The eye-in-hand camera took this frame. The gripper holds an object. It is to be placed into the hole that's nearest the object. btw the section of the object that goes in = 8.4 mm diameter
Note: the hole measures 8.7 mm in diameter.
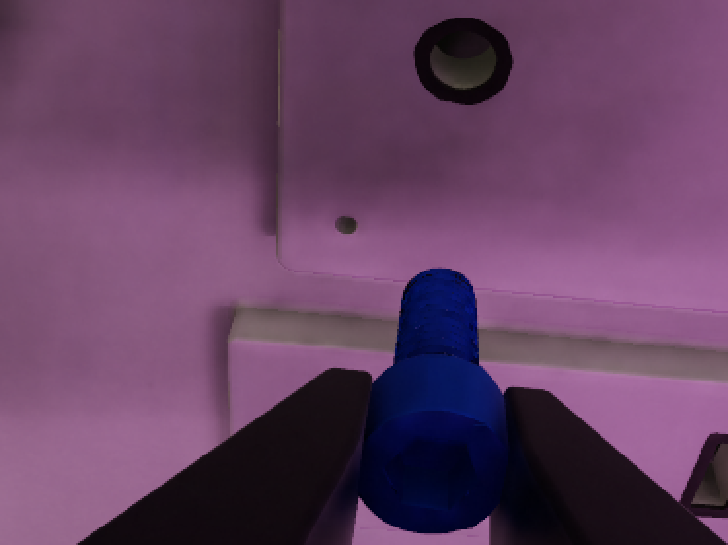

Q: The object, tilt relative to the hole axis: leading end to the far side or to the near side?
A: Far side
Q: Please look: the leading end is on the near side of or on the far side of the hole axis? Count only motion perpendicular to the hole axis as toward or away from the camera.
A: Far side
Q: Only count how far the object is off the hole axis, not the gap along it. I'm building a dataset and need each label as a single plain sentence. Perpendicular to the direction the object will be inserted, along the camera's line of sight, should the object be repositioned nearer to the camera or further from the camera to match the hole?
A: It should be repositioned nearer to the camera.
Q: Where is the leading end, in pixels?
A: (438, 300)
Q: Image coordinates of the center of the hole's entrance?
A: (463, 62)
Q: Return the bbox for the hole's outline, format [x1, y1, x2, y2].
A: [429, 31, 497, 91]
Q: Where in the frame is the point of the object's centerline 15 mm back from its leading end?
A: (439, 380)
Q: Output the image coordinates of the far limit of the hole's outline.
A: (462, 92)
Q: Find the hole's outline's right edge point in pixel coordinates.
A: (497, 62)
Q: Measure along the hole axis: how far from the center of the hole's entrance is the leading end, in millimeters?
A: 30 mm
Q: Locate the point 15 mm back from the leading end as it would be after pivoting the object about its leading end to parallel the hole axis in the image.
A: (435, 405)
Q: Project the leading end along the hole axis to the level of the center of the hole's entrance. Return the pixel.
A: (443, 154)
